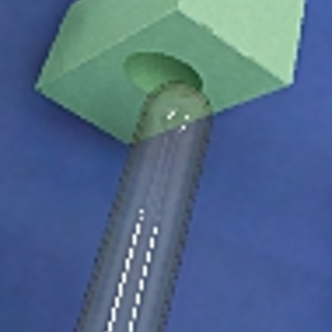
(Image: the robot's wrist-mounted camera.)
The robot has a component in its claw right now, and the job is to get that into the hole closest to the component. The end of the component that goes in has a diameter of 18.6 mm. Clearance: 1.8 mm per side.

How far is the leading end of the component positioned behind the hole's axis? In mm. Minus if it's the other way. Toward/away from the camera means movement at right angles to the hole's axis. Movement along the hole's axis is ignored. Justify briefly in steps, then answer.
Leading end at (184, 87), hole at (162, 75)
Gap along the axis ≈ 1.1 mm
Pushed straight in, it lands at (185, 83)
Its miss has a component of 0.7 px away from the viewer
Scale that way ≈ 1.85 px/mm
Offset = 0.7 / 1.85 = 0.4 mm
Answer: +0.4
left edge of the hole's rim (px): (123, 64)
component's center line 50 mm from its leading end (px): (134, 277)
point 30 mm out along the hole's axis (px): (131, 179)
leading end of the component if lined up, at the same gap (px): (161, 79)
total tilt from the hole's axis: 0°
